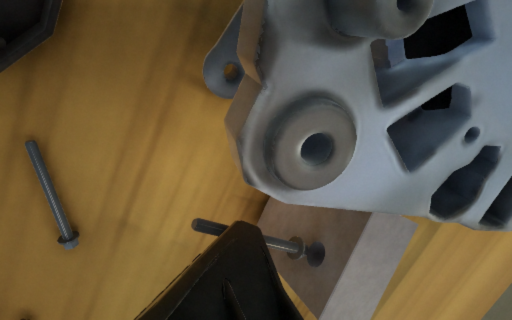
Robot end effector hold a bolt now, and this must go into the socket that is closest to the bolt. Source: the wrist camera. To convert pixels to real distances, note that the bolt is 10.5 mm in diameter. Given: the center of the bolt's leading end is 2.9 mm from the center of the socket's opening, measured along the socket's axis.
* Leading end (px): [303, 249]
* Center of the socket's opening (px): [315, 254]
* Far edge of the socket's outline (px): [307, 251]
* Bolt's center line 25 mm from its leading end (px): [264, 240]
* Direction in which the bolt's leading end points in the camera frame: [0.73, 0.32, 0.61]
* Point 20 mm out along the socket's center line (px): [281, 243]
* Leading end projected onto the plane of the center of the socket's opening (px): [307, 251]

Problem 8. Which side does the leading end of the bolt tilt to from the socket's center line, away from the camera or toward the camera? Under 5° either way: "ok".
Away

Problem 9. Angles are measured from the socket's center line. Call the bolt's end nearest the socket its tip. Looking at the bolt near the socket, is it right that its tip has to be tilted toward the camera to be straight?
Yes

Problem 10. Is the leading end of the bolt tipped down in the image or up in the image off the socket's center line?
Up

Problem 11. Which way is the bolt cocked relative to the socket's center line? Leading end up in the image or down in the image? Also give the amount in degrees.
3° up

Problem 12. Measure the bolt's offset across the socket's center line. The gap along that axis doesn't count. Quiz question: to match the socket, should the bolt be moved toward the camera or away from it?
Toward it

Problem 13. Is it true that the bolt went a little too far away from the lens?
Yes
